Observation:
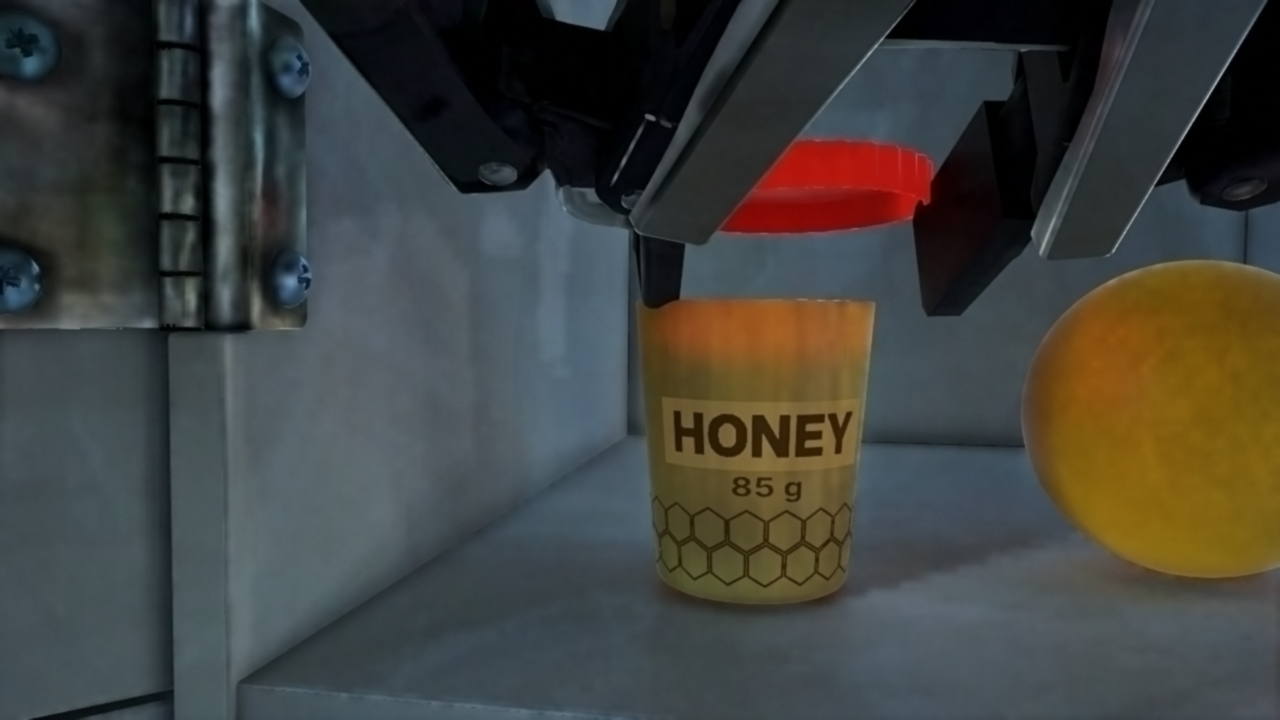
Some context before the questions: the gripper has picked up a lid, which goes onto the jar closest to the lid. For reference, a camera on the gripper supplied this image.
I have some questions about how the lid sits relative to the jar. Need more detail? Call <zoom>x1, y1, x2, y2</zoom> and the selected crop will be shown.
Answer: <zoom>490, 0, 1150, 660</zoom>
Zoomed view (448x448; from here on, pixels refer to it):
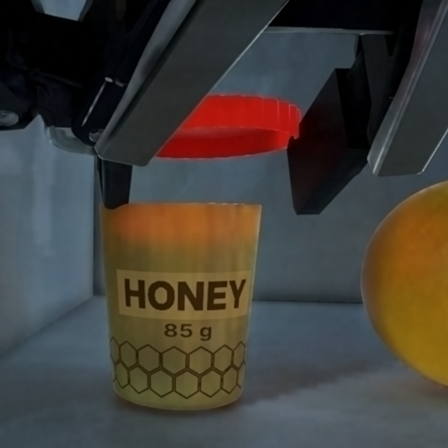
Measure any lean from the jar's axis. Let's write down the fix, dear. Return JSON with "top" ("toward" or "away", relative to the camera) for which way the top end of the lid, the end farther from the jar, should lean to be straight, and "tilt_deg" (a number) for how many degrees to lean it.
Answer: {"top": "toward", "tilt_deg": 4}
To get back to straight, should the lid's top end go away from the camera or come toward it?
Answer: Toward
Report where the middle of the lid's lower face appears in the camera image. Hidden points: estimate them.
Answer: (206, 145)
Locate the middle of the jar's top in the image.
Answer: (179, 204)
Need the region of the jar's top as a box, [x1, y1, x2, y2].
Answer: [99, 203, 262, 205]
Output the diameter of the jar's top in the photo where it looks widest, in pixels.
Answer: 162 px
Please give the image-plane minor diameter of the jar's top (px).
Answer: 3 px
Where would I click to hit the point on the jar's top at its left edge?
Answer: (99, 204)
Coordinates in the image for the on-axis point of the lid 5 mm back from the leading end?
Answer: (206, 127)
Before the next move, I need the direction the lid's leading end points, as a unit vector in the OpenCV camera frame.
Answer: [0.01, 1.00, -0.02]
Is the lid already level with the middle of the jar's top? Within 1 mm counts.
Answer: no
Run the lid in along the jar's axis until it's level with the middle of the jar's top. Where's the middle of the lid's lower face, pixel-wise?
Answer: (205, 204)
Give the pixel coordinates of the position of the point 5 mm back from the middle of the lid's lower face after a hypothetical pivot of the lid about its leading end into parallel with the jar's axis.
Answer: (207, 127)
